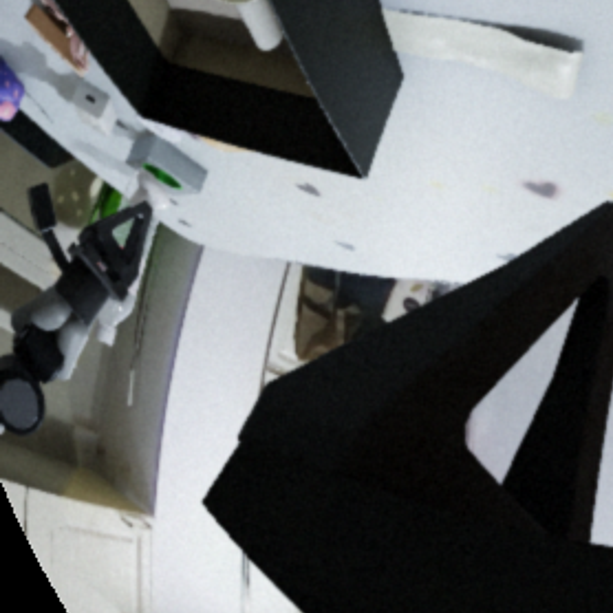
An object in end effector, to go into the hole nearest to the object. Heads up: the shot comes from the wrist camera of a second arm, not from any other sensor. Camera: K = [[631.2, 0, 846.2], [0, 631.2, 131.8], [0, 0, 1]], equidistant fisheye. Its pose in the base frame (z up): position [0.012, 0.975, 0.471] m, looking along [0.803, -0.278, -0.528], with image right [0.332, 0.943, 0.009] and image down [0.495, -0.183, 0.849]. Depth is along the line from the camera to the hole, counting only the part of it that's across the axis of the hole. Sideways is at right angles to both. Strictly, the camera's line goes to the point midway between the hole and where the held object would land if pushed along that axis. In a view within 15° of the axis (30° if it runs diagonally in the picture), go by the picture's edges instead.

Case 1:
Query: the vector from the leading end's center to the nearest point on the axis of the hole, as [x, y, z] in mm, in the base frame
[3.0, -0.9, 0.0]

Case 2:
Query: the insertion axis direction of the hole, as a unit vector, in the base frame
[0.00, 0.00, -1.00]

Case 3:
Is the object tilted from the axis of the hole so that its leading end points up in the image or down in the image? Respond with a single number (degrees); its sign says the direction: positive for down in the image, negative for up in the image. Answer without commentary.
18

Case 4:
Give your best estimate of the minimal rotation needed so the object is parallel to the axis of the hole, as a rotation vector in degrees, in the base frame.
[4, 18, 0]

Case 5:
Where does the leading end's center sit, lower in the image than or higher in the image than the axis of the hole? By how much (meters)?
Unclear from this view: probably between 0.0090 m higher and 0.0030 m lower. A closer look or another angle would help.
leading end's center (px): (155, 186)
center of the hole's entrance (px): (162, 176)
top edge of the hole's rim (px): (144, 165)
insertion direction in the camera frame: [-0.01, -0.85, 0.53]
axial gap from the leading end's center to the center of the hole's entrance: 0.0136 m
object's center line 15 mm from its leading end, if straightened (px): (151, 199)
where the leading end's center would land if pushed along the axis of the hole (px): (160, 175)
